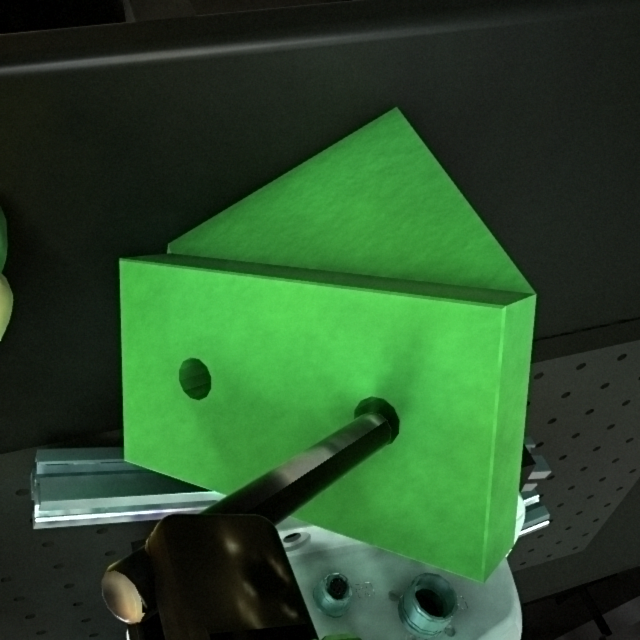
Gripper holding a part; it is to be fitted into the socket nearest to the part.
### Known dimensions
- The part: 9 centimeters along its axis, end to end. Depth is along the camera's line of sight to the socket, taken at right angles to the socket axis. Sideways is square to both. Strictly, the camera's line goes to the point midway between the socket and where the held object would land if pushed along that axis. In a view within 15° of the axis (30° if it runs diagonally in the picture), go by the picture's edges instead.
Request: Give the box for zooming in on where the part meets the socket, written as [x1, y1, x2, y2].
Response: [270, 360, 430, 520]
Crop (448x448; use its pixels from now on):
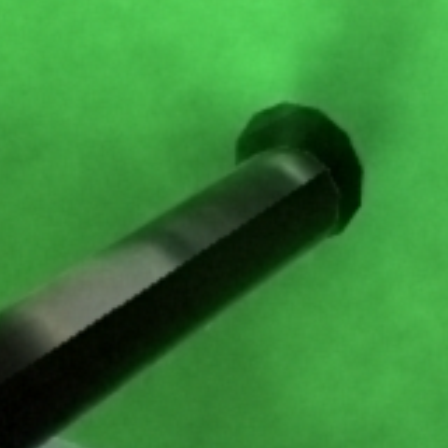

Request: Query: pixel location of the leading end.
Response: (299, 191)

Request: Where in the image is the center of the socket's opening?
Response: (297, 172)

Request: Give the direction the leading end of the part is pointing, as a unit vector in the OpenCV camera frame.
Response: [0.50, -0.16, 0.85]

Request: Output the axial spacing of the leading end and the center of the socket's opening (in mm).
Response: 1

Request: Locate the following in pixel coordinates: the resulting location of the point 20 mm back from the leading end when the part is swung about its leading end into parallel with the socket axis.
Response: (183, 257)

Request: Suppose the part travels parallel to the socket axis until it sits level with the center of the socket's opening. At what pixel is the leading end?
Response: (305, 188)

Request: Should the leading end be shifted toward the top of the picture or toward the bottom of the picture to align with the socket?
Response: up

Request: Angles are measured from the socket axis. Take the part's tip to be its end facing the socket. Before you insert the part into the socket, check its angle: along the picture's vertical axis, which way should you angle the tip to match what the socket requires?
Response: Down

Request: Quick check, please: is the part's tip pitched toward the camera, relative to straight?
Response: No

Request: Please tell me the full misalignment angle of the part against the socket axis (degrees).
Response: 3
